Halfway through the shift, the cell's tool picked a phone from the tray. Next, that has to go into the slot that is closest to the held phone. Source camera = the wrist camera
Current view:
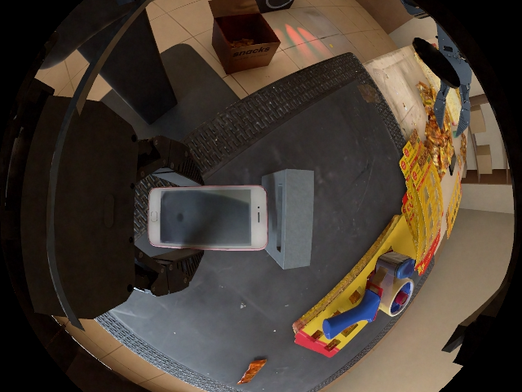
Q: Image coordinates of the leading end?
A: (267, 217)
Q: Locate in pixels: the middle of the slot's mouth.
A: (279, 218)
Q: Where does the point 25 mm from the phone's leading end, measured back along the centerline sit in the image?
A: (244, 217)
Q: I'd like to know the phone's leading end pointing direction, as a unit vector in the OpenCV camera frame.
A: [1.00, -0.01, 0.05]
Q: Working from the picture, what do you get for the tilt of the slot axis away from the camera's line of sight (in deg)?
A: 70
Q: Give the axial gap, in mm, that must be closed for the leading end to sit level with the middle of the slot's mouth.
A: 9.5 mm
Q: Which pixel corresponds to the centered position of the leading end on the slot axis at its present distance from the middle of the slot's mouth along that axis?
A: (270, 218)
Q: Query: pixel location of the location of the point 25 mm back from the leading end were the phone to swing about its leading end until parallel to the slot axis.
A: (244, 217)
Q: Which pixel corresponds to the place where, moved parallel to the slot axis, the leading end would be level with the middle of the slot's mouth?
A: (276, 217)
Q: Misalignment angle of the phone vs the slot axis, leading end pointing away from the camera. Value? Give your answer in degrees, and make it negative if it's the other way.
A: -12
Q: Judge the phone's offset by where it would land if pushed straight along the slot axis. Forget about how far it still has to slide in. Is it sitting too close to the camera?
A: No
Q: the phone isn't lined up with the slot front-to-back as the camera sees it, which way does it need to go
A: forward, toward the camera
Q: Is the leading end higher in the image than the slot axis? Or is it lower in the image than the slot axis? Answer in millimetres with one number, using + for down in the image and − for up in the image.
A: -1.3
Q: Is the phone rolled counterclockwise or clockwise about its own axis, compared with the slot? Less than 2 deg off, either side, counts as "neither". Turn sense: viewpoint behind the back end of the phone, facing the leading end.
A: Counterclockwise
